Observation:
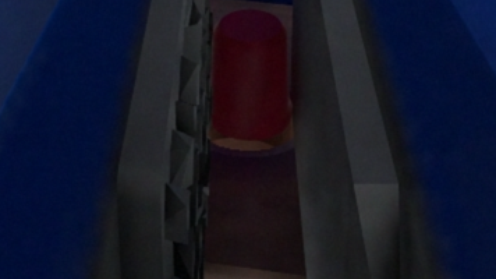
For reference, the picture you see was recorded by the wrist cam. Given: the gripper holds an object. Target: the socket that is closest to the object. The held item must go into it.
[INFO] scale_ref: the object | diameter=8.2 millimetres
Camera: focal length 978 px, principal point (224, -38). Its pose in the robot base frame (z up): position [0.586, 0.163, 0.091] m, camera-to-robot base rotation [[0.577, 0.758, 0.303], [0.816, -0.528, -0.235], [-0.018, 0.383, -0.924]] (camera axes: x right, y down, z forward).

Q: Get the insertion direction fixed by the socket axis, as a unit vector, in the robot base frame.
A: [0.78, -0.62, 0.00]
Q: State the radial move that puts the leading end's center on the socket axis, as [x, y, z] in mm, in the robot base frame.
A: [-0.1, -0.1, -7.9]
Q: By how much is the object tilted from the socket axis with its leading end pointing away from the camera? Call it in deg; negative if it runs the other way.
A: 5
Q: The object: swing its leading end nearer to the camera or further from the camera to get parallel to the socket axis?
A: Nearer
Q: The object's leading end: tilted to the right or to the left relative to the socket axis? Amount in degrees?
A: 3 degrees right
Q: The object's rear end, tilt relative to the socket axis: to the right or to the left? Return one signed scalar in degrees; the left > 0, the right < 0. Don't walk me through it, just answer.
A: 3
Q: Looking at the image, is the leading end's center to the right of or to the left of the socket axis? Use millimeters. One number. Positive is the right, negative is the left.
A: 0.5
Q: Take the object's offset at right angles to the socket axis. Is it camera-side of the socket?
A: Yes.
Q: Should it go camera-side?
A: No.
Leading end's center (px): (249, 114)
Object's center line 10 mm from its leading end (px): (250, 25)
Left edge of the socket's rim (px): (189, 114)
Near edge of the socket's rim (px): (241, 150)
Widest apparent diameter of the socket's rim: 110 px
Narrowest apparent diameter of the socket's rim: 58 px
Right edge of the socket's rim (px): (299, 124)
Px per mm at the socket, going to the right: 9.4
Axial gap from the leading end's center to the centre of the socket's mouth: 5.4 mm
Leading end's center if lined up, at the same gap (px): (247, 74)
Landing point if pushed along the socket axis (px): (245, 162)
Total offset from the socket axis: 7.9 mm
